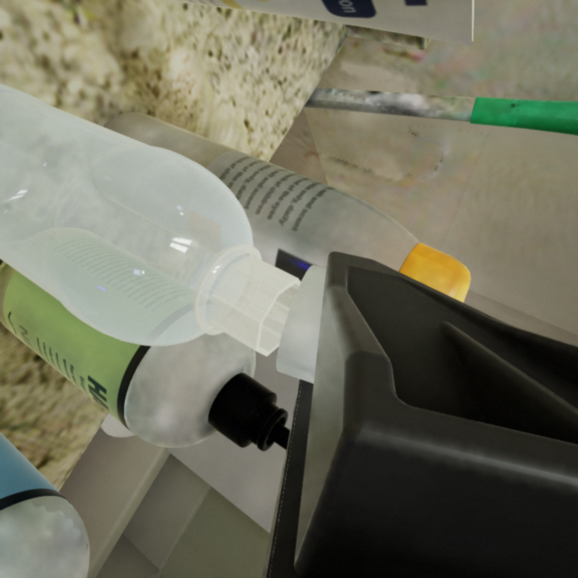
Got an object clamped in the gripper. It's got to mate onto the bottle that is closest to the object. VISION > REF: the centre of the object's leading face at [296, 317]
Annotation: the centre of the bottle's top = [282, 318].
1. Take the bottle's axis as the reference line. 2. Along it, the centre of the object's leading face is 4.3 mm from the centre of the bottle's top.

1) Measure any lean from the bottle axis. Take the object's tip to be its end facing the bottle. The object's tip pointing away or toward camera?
toward
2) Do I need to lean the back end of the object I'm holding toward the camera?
Yes.
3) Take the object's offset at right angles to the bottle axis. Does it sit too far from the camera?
No.
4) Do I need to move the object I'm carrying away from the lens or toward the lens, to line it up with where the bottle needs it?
I need to move it away from the lens.
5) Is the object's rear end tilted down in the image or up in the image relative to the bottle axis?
Up
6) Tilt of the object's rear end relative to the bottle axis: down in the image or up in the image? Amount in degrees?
9 degrees up
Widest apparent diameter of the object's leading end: 112 px
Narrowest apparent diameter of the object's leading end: 16 px
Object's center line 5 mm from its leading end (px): [314, 324]
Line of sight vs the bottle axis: 68 degrees
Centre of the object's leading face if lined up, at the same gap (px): [295, 325]
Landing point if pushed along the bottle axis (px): [282, 310]
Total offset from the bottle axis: 2.7 mm
